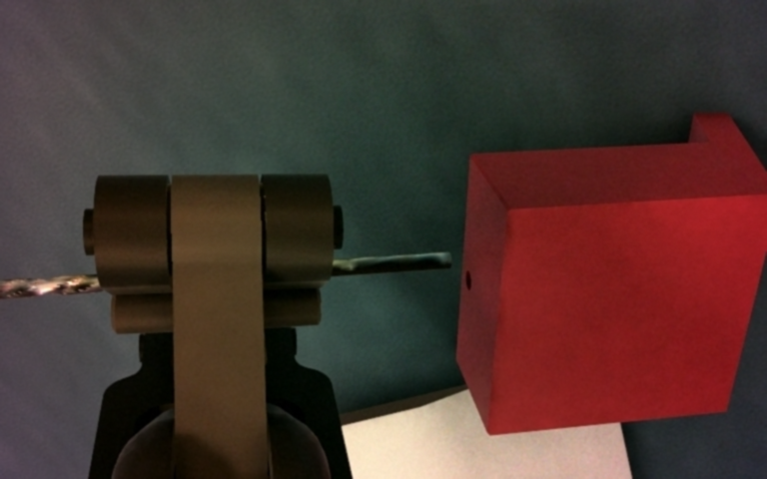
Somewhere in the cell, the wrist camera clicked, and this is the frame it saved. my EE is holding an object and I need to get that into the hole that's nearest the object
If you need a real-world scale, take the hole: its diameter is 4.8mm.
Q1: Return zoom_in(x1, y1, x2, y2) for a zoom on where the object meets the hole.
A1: zoom_in(330, 170, 500, 340)
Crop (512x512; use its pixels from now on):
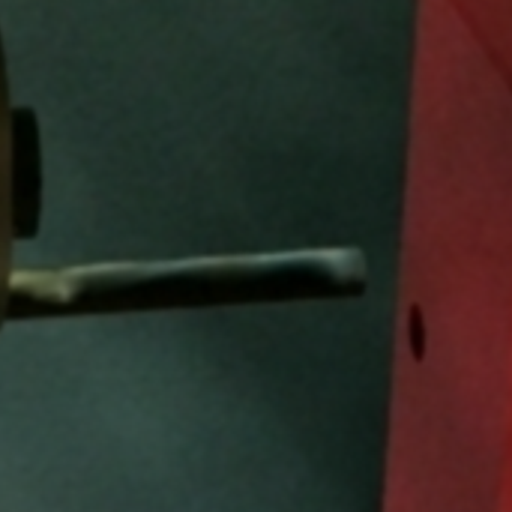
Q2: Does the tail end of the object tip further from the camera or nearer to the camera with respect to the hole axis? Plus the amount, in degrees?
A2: 5.3 degrees nearer
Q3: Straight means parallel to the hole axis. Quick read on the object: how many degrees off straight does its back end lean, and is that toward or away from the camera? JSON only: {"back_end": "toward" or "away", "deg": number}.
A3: {"back_end": "toward", "deg": 5.3}
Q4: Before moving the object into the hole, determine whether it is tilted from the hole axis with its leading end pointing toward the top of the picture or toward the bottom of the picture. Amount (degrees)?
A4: 0.2 degrees down
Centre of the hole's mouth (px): (416, 332)
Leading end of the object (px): (358, 272)
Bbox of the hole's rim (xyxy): [408, 302, 424, 362]
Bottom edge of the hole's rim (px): (418, 362)
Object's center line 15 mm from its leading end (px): (177, 284)
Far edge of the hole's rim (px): (408, 332)
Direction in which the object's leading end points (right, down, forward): [0.97, -0.06, 0.25]
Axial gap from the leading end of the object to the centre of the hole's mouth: 3.8 mm
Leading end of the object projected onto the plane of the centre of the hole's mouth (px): (403, 269)
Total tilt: 5.3 degrees
